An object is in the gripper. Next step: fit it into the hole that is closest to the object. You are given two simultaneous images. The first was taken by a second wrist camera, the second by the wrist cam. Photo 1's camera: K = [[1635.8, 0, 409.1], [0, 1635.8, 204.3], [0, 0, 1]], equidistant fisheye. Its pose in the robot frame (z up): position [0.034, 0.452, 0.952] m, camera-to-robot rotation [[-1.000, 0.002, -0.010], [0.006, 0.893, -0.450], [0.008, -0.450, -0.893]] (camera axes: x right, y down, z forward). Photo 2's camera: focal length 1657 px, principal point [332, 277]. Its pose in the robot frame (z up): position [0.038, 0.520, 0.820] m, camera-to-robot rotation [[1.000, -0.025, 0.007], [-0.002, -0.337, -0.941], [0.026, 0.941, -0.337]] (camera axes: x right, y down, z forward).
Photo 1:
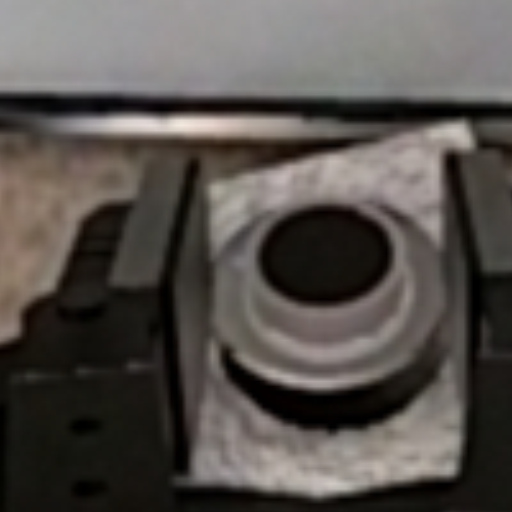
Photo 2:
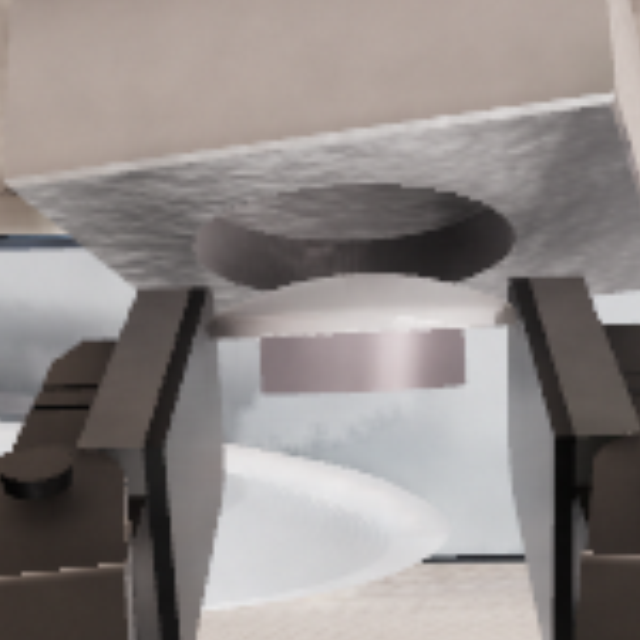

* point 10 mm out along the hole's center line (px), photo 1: [330, 284]
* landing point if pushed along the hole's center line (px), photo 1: [330, 322]
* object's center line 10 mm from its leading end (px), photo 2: [363, 380]
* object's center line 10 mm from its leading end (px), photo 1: [325, 258]
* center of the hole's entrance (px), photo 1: [333, 317]
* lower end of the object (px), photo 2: [358, 274]
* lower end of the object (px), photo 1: [329, 312]
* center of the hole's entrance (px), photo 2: [354, 246]
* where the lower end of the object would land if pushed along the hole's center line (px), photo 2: [357, 244]
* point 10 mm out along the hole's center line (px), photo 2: [357, 347]

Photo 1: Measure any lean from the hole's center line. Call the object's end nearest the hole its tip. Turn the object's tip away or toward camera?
away

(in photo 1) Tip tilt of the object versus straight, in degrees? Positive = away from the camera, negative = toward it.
-17°
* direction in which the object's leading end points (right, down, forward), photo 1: [0.02, 0.69, 0.72]

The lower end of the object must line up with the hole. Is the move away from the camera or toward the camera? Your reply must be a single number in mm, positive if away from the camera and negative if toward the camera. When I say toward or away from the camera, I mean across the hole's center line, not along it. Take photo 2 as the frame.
0.6
